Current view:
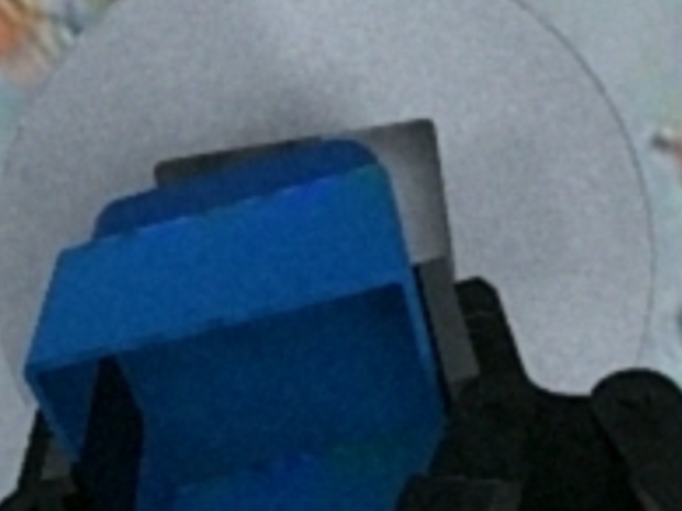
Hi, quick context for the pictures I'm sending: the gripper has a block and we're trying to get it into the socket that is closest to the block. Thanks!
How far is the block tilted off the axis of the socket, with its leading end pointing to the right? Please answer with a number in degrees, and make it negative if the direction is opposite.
-6

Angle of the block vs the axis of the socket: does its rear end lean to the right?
Yes

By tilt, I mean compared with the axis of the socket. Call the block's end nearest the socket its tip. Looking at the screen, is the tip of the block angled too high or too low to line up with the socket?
Too high

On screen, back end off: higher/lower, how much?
Lower, 22°

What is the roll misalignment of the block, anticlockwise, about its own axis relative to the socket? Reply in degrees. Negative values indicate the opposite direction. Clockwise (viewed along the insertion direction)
6

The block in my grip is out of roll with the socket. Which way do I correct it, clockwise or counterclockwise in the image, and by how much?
Clockwise, by 6°.

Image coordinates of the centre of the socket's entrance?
[313, 280]

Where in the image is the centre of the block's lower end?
[266, 291]

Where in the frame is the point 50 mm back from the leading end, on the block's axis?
[269, 453]

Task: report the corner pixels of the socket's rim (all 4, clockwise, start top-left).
[151, 162], [433, 115], [473, 395], [202, 432]

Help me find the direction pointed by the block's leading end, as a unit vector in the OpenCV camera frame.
[-0.02, -0.53, 0.85]

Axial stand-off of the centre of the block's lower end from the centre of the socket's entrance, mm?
Can't tell exactly from nearly end-on: about 0 to 24 mm. A side view would help.

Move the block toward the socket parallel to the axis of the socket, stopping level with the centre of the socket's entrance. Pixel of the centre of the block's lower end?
[273, 279]
